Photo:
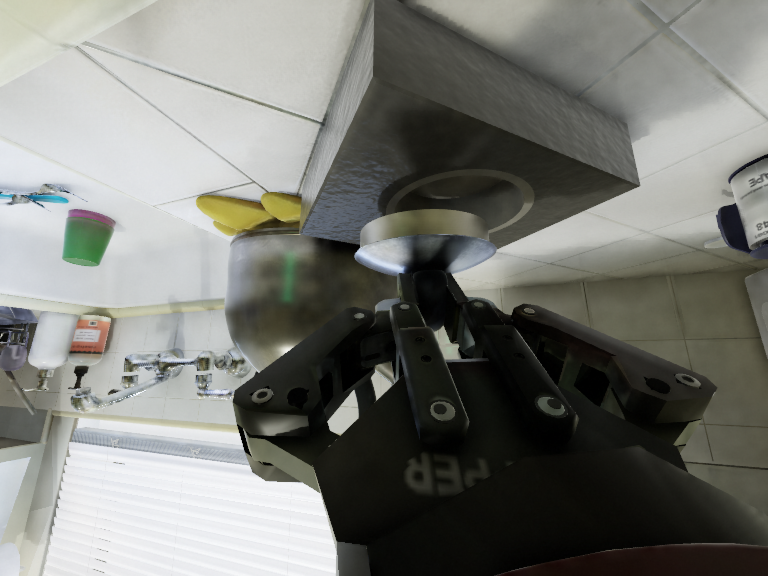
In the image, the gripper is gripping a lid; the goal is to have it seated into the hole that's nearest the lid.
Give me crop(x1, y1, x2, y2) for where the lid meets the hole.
crop(230, 80, 570, 420)
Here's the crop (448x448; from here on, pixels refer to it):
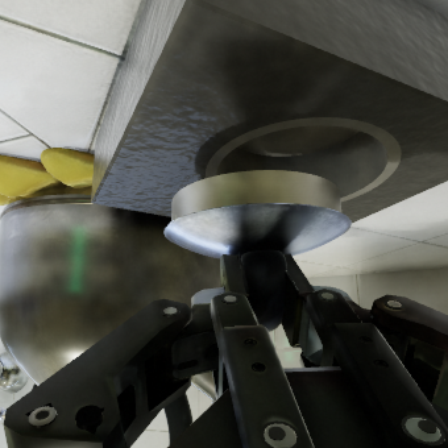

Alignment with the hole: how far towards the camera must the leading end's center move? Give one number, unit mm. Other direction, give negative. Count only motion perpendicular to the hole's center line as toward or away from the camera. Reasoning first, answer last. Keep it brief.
Leading end at [253, 203], hole at [298, 174]
Gap along the axis ≈ 20.9 mm
Pushed straight in, it lands at [252, 158]
Its miss has a component of 20.3 px nearer to the camera
Scale that way ≈ 1.1 px/mm
Offset = 20.3 / 1.1 = 18.5 mm
Answer: -18.5

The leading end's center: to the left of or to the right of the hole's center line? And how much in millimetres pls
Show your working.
Leading end at [253, 203], hole at [298, 174]
Gap along the axis ≈ 20.9 mm
Pushed straight in, it lands at [252, 158]
Its miss has a component of 44.9 px to the left
Scale that way ≈ 2.29 px/mm
Offset = 44.9 / 2.29 = 19.6 mm
Answer: 19.6 mm left

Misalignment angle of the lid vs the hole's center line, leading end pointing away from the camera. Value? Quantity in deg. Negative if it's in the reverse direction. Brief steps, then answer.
Leading end at [253, 203]
30 mm back along its center line: [256, 274]
If it were straight, that would be at [255, 273]
The difference has a component of 1.6 px further from the camera
At about 0.62 px/mm, that's 1.6 / 0.62 = 2.6 mm
Its rear end leans asin(2.6 / 30) = 5° that way, so its leading end points nearer to the camera
Answer: -5

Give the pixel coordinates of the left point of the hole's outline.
[217, 181]

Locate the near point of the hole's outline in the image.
[301, 126]

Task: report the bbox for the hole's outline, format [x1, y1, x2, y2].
[216, 125, 387, 207]

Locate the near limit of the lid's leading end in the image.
[246, 170]

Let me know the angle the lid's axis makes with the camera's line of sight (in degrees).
71

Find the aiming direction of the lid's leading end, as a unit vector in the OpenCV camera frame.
[-0.01, -0.99, 0.16]

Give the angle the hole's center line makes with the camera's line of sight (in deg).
63
